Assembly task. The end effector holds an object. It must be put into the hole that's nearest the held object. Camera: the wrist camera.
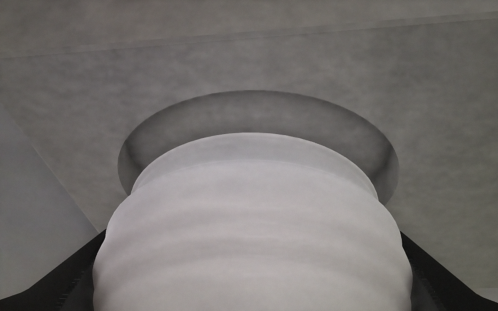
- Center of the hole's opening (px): (257, 185)
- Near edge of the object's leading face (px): (255, 128)
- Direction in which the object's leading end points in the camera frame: [0.02, -0.75, 0.66]

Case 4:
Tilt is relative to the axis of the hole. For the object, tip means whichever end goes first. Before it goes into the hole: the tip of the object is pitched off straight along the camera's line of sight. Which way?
Away from the lens

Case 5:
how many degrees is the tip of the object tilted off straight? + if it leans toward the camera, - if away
-5.3°
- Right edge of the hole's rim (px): (395, 188)
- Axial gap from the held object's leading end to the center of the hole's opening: 0.008 m
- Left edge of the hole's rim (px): (120, 181)
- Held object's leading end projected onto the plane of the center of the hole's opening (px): (254, 184)

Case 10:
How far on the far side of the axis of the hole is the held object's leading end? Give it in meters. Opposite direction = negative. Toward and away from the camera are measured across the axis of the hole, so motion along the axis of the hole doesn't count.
0.000
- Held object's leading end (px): (253, 214)
